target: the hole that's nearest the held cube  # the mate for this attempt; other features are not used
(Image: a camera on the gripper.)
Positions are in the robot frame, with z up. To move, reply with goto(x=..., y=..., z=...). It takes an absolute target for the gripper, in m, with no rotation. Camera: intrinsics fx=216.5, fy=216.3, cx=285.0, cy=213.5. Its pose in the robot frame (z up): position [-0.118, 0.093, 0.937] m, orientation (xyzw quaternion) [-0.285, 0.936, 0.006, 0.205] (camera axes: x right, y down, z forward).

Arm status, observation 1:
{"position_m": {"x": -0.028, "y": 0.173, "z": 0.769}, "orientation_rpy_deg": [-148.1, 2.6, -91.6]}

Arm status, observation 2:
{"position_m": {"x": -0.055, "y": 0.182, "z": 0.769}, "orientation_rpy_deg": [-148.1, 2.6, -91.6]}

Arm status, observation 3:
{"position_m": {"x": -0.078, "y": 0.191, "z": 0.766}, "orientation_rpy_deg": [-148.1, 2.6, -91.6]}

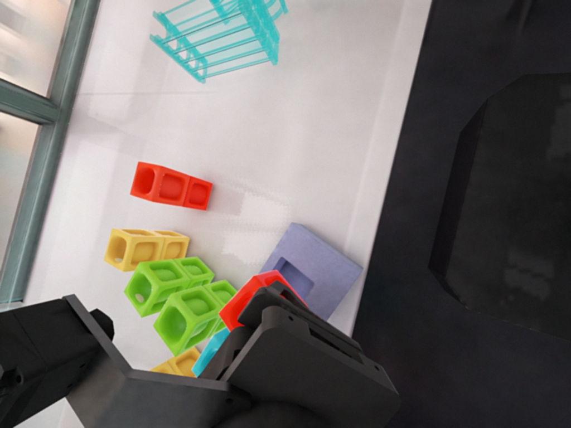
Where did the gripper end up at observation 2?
{"x": -0.055, "y": 0.182, "z": 0.769}
